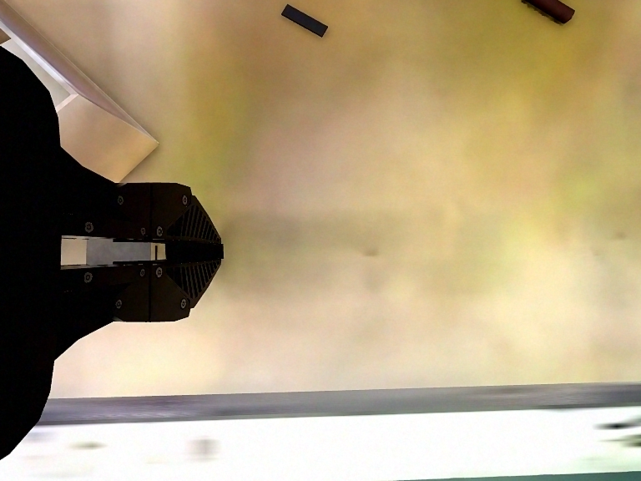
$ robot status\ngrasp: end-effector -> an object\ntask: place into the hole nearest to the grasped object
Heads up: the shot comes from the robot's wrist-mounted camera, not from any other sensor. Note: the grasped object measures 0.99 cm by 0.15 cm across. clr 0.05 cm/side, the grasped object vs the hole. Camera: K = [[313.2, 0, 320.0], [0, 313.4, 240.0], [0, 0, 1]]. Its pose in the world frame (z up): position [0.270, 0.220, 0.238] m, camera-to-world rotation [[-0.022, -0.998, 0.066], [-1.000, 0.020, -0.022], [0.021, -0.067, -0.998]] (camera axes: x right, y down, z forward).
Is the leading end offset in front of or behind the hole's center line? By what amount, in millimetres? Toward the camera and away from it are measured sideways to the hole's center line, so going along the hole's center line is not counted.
behind, 2 mm
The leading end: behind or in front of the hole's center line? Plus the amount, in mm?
behind, 2 mm
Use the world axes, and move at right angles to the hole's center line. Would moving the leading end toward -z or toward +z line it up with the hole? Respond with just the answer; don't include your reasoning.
+z
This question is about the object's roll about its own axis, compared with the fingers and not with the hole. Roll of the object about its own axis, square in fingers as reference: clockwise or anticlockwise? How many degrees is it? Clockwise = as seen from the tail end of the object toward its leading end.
Hard to tell from this view: somewhere between 16° clockwise and 15° anticlockwise. A closer look or another angle would help.
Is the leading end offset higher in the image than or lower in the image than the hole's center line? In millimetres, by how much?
higher, 3 mm
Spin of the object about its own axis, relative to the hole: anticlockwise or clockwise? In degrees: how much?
Hard to tell from this view: somewhere between 4° clockwise and 27° anticlockwise. I'd look again from closer, or from another side.
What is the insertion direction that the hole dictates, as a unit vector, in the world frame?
[0.00, 1.00, 0.00]
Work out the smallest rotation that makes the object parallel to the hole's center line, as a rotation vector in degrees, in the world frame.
[1, 0, 1]
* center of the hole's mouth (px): (156, 255)
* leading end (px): (165, 251)
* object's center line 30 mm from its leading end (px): (211, 251)
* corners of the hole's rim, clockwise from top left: (155, 246), (157, 247), (157, 263), (155, 263)
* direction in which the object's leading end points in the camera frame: [-1.00, 0.00, -0.01]
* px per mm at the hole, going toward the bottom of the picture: 1.5
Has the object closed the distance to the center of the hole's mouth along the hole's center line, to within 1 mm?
no
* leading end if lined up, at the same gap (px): (164, 255)
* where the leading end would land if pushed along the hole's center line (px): (157, 251)
